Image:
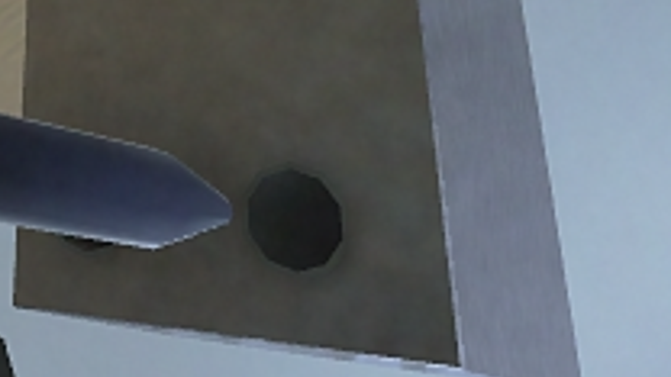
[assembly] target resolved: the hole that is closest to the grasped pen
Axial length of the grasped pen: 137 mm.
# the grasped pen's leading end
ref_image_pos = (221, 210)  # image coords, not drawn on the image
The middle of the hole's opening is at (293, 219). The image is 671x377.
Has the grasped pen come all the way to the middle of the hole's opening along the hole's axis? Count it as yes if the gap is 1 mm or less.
no
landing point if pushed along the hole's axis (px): (280, 230)
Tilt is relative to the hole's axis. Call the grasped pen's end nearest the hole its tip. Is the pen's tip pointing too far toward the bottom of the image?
No
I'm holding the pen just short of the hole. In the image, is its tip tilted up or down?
Up
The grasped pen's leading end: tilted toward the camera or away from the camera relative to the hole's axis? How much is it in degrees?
toward, 11°
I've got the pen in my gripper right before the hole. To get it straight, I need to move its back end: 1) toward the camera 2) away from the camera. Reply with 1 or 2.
1
